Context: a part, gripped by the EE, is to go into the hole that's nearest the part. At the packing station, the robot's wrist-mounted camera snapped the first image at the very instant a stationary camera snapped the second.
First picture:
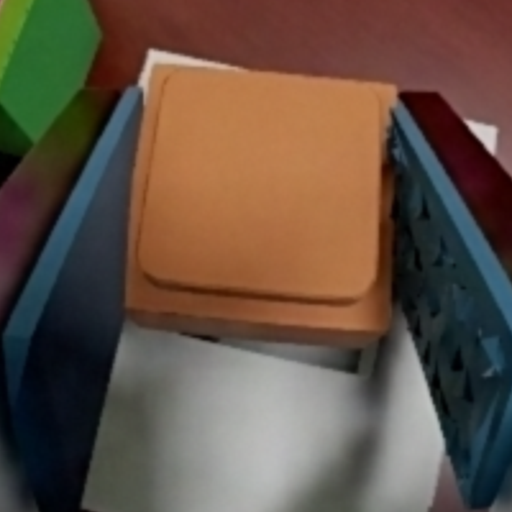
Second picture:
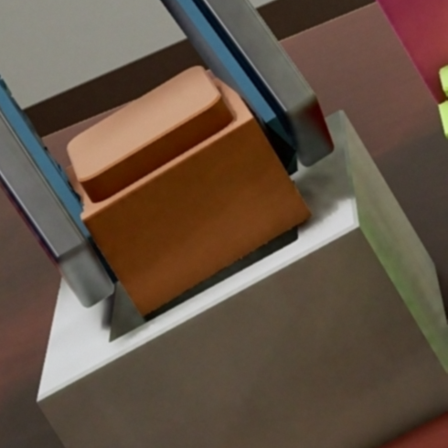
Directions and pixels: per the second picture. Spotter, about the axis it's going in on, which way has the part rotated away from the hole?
Counterclockwise
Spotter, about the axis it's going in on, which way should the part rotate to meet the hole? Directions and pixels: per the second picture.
Clockwise
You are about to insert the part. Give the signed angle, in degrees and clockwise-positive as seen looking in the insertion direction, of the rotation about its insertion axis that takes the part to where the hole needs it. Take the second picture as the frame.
+8°
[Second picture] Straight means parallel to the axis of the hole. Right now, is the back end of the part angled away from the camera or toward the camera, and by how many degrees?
Toward the camera, 4 degrees
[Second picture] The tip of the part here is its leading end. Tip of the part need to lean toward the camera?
Yes
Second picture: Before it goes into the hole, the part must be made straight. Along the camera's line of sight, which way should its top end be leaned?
Away from the camera
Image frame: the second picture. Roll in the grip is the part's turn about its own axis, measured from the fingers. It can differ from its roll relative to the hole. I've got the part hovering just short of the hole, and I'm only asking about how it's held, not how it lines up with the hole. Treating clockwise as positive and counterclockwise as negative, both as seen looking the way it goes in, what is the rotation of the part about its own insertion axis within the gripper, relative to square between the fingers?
5°
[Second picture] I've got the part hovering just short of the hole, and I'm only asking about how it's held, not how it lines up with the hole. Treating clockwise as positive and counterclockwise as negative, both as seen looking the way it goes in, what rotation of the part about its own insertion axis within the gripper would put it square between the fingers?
-5°
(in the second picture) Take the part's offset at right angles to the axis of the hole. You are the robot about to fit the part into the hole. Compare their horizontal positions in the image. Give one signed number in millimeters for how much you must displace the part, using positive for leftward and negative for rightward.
+3.0 mm
